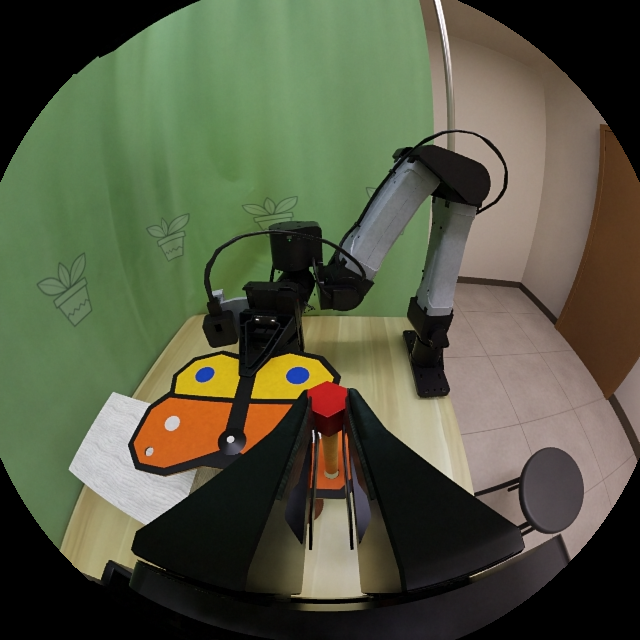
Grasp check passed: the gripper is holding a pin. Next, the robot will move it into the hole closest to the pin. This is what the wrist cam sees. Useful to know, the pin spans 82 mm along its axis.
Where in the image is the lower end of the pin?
(331, 469)
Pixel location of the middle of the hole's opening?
(331, 472)
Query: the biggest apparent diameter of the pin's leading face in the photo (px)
13 px
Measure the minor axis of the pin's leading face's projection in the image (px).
11 px
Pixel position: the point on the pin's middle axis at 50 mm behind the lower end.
(329, 436)
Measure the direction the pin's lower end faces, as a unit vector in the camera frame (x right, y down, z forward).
[0.06, 0.81, 0.58]
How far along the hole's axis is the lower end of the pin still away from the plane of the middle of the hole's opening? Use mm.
11.4 mm
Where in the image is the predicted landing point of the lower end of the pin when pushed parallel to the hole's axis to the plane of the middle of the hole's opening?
(331, 474)
